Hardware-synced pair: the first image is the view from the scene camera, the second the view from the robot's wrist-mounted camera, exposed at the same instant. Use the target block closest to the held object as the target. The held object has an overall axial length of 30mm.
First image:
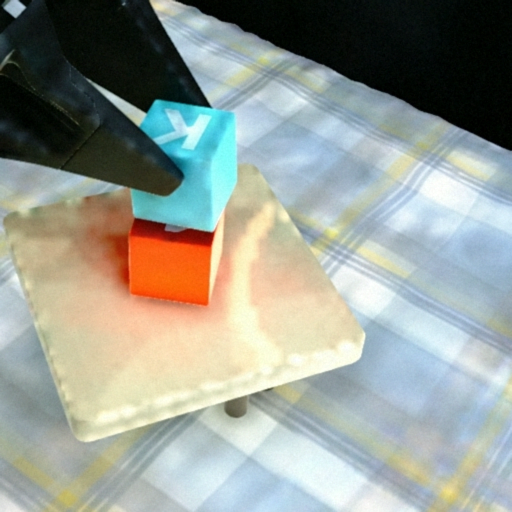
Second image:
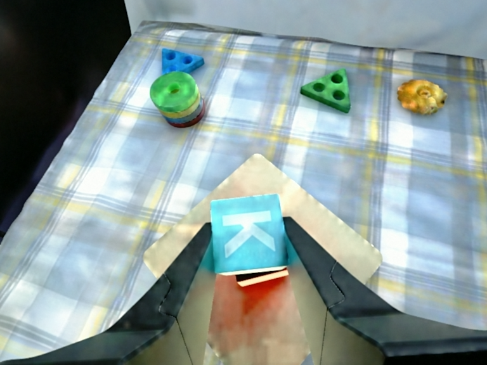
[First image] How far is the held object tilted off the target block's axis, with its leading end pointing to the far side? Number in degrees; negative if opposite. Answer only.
-1
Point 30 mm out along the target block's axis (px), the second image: (256, 231)
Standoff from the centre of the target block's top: 4.0 mm
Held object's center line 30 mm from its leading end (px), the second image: (248, 231)
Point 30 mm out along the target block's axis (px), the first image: (179, 145)

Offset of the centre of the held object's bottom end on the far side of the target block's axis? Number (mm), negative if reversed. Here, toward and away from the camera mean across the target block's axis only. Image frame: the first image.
3.0
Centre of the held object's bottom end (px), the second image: (250, 242)

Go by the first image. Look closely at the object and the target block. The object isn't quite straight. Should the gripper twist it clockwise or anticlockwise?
anticlockwise
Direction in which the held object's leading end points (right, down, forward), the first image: [0.00, 0.73, 0.69]
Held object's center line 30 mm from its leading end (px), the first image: (181, 130)
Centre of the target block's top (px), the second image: (258, 246)
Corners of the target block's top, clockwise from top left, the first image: (146, 180), (225, 192), (212, 247), (127, 235)

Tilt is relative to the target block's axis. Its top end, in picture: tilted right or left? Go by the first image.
left

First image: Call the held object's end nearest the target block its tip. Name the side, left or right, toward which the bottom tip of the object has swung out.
right
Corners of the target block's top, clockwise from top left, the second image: (224, 226), (277, 212), (294, 268), (236, 283)
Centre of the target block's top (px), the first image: (178, 213)
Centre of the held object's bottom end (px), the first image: (186, 199)
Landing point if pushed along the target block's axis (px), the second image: (250, 243)
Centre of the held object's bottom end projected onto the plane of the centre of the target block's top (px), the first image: (186, 207)
